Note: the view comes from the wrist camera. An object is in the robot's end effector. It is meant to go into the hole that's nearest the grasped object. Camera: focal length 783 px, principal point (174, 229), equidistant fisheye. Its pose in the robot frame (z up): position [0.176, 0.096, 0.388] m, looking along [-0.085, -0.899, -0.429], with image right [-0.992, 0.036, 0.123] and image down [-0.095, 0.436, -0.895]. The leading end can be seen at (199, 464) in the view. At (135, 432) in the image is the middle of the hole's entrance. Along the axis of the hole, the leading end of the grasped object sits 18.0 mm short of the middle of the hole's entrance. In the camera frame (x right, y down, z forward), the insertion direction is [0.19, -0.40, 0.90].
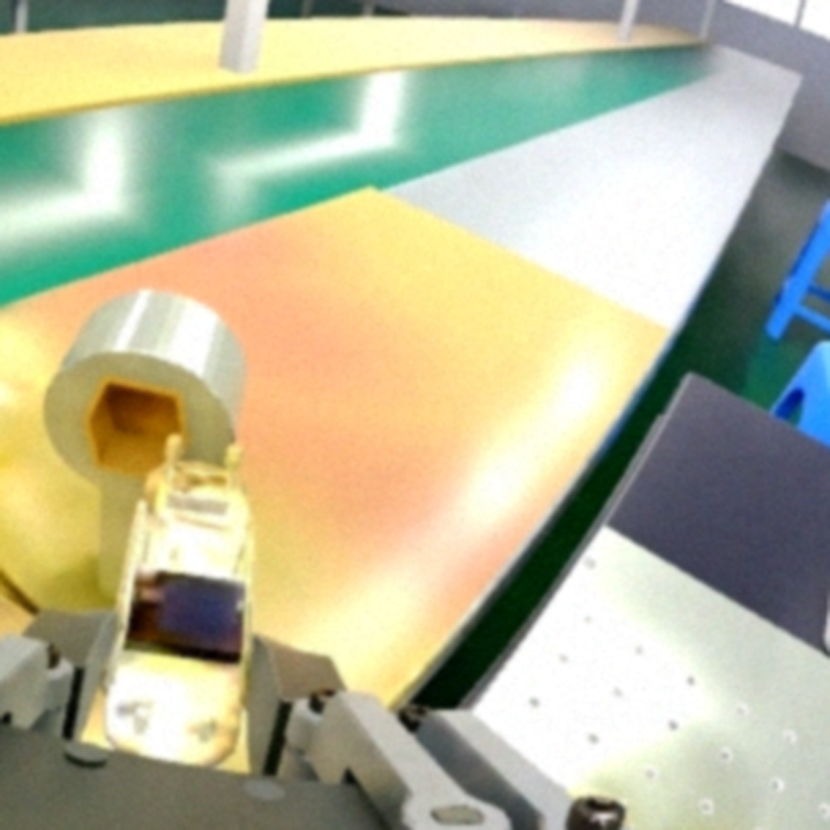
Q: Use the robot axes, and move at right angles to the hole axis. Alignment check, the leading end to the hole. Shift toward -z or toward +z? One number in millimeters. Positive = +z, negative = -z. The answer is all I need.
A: -8.8

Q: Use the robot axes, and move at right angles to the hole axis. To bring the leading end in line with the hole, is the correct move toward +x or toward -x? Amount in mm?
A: +x, 21.2 mm

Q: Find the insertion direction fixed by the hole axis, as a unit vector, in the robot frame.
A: [-0.22, -0.97, 0.00]

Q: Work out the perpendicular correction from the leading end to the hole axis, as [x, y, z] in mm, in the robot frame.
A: [21.2, -4.9, -8.8]

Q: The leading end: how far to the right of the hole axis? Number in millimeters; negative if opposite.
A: 20.7

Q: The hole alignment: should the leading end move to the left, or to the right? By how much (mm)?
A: Left, 20.7 mm

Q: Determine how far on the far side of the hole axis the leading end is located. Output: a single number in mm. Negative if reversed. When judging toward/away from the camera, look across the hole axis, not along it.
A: -11.1

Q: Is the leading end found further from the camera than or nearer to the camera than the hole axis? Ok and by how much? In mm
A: Nearer, 11.1 mm

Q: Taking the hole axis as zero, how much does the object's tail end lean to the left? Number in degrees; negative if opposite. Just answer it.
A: -6

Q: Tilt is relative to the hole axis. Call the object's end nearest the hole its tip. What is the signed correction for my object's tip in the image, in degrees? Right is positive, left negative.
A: 6°
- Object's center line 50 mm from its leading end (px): (185, 606)
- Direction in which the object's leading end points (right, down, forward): [0.09, -0.44, 0.89]
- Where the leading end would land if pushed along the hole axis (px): (209, 425)
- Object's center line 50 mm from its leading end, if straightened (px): (164, 600)
